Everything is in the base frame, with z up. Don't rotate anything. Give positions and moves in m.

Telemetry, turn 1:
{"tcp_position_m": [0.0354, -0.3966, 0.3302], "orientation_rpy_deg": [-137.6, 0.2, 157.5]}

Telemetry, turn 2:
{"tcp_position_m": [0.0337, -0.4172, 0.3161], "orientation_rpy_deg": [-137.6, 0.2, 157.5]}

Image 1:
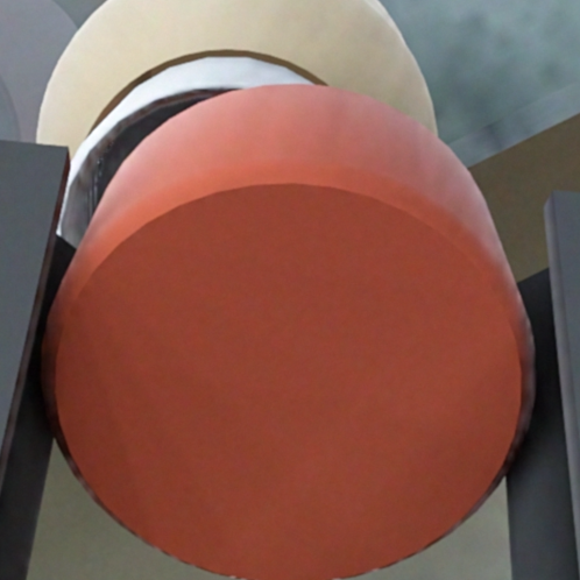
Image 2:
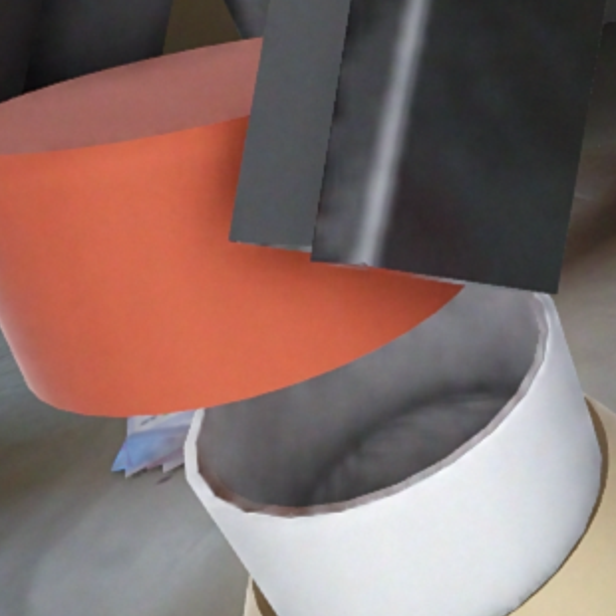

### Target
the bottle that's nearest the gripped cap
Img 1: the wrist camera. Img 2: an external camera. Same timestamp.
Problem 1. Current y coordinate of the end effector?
-0.4172
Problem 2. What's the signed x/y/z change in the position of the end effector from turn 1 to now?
[-0.0017, -0.0206, -0.0141]
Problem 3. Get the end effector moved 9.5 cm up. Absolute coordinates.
[0.0337, -0.4172, 0.4111]
